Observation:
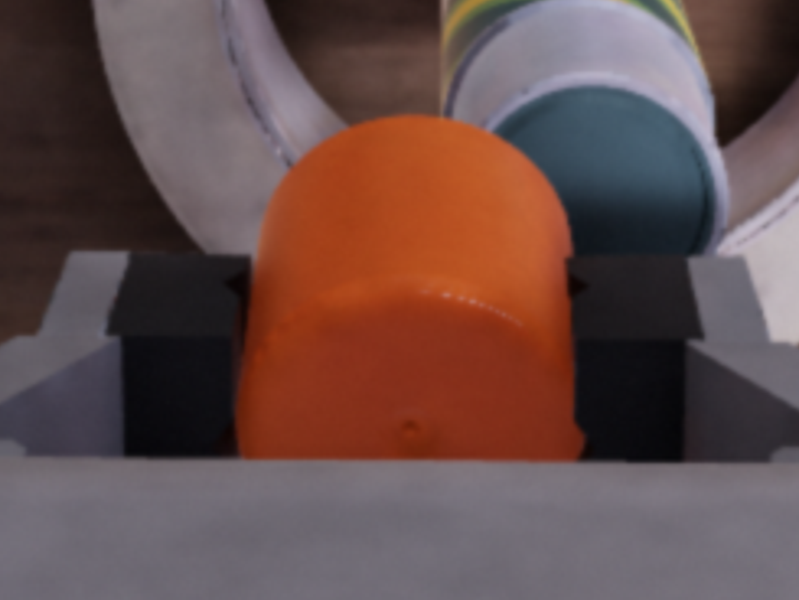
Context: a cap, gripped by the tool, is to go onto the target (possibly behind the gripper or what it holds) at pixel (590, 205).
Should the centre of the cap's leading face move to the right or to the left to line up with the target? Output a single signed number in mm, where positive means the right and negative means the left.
15.5
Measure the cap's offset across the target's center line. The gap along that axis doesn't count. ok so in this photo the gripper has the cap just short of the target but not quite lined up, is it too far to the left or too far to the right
too far to the left
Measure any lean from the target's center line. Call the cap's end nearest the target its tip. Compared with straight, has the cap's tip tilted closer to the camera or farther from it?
Closer to the camera.
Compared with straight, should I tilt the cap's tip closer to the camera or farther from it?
Farther from the camera.
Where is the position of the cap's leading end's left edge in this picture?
[259, 262]
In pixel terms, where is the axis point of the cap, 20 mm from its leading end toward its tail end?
[411, 399]
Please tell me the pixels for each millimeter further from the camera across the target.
10.7
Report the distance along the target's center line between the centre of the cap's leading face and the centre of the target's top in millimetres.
7.7 mm
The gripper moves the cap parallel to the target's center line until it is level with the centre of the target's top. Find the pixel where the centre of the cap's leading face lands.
[416, 216]
